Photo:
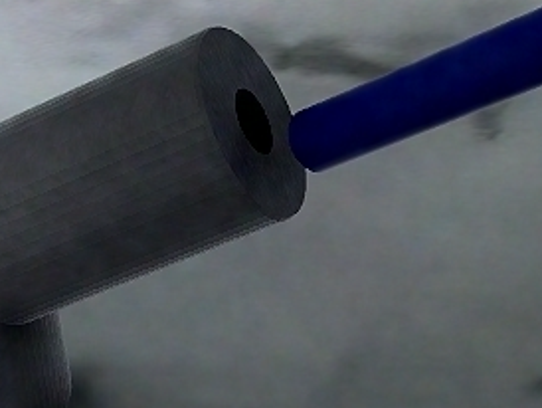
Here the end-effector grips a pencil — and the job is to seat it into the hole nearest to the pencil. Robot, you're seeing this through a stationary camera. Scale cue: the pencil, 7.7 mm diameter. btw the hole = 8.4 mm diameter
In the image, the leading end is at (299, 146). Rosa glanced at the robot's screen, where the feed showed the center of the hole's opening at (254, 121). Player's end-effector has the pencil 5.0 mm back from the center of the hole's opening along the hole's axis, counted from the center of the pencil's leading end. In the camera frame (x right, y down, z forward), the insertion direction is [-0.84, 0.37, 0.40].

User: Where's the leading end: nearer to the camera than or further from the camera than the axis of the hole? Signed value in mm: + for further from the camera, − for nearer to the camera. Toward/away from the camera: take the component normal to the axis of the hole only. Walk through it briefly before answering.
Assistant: Leading end at (299, 146), hole at (254, 121)
Gap along the axis ≈ 5.0 mm
Pushed straight in, it lands at (263, 161)
Its miss has a component of 6.4 px nearer to the camera
Scale that way ≈ 3.29 px/mm
Offset = 6.4 / 3.29 = 1.9 mm
Answer: -1.9

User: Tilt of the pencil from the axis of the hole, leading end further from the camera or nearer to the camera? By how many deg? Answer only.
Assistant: further, 19°

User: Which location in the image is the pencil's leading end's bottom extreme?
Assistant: (311, 173)

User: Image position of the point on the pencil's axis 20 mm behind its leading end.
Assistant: (427, 93)

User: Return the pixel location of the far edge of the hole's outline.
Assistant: (266, 116)

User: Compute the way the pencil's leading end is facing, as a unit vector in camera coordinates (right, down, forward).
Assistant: [-0.67, 0.32, 0.67]

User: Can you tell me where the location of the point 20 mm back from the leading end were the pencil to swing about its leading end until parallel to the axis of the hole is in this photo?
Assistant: (452, 83)

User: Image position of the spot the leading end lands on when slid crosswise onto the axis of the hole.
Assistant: (289, 106)
